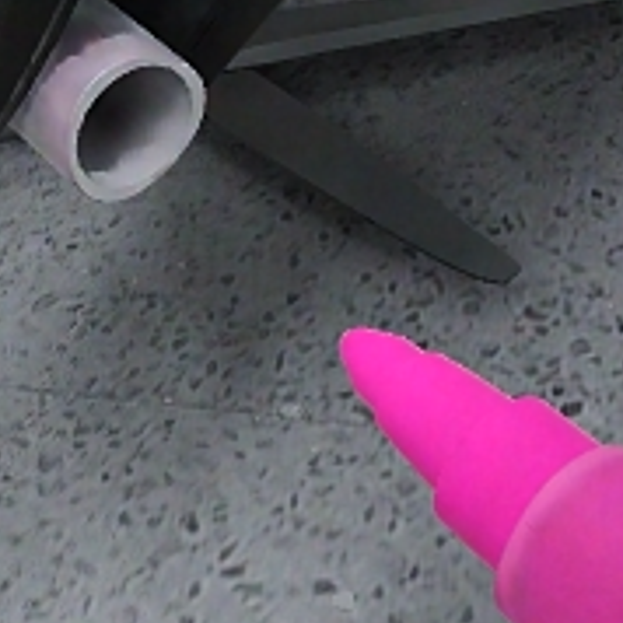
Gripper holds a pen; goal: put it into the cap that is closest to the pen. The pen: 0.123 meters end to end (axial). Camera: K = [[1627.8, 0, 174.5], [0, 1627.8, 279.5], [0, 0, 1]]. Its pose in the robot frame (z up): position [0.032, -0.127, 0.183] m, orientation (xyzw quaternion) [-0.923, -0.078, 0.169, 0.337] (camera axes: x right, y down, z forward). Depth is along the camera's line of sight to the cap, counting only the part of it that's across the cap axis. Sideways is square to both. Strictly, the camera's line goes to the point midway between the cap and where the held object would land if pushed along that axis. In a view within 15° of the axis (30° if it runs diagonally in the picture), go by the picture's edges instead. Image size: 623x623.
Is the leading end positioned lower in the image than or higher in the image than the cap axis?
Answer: Lower

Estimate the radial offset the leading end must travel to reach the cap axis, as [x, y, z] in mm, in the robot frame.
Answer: [0.4, 0.3, 3.2]

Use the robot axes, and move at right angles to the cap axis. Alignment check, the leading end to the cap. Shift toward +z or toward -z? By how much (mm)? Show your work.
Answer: Move toward the bottom of the picture ≈ -1.6 mm, along [-0.60, -0.71, -0.36]
Move further from the camera ≈ -2.8 mm, along [0.20, 0.30, -0.93]
z: -1.6 × -0.36 + -2.8 × -0.93 = 3.2 mm
=> +z, 3.2 mm

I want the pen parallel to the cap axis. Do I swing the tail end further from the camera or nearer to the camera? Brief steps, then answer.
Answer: Leading end at (347, 337)
20 mm back along its center line: (521, 485)
If it were straight, that would be at (522, 490)
The difference has a component of 4.0 px nearer to the camera
At about 6.12 px/mm, that's 4.0 / 6.12 = 0.7 mm
Its tail end leans asin(0.7 / 20) = 2° that way, so its leading end points further from the camera
=> Further

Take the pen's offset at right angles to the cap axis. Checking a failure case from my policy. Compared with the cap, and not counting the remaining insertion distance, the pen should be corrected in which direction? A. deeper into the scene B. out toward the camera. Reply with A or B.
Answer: B

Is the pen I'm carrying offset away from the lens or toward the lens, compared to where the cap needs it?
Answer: It's offset away from the lens.

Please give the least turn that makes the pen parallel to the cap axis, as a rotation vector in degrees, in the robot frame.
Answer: [1, 2, 0]

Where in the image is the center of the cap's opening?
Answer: (135, 127)

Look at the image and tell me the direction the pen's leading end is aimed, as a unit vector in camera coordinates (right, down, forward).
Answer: [-0.56, -0.51, 0.66]

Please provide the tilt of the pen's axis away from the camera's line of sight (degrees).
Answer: 55 deg

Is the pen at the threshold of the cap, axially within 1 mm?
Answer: No

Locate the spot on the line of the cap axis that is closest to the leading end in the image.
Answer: (345, 308)

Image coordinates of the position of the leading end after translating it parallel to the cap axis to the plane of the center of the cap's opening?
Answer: (139, 155)

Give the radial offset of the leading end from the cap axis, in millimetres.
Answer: 3.2 mm
